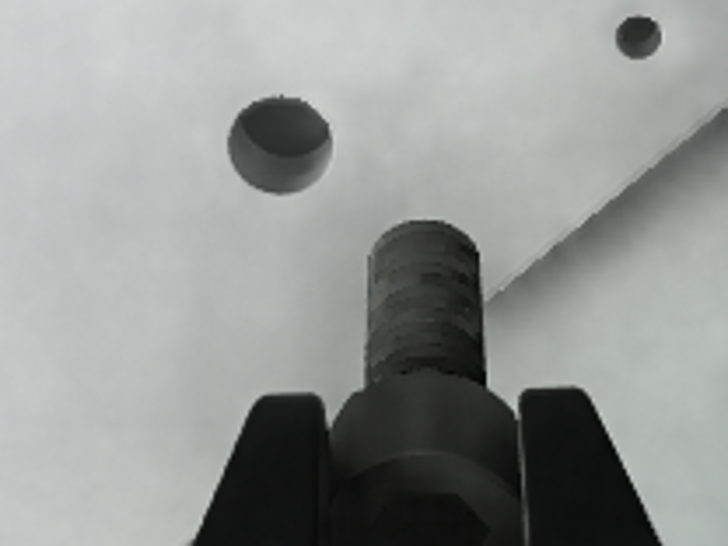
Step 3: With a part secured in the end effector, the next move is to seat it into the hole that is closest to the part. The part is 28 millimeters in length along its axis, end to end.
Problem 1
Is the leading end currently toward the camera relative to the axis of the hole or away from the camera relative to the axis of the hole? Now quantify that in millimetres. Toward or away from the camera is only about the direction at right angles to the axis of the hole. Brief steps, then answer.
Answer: Leading end at [423, 260], hole at [280, 146]
Gap along the axis ≈ 27.4 mm
Pushed straight in, it lands at [425, 132]
Its miss has a component of 29.5 px toward the camera
Scale that way ≈ 10.91 px/mm
Offset = 29.5 / 10.91 = 2.7 mm
=> toward, 2.7 mm

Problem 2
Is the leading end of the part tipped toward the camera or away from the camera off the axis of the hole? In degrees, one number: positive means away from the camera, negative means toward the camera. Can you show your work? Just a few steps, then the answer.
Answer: If it were straight, the part would be seen about 23° from end-on
It's seen about 36° from end-on
Its back end leans 36 - 23 = 13° away from the camera, so its leading end points toward the camera
=> -13

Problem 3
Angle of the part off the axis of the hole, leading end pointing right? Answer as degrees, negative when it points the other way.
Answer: -2
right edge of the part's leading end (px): [479, 265]
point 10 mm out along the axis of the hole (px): [272, 188]
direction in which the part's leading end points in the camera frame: [0.06, -0.49, 0.87]
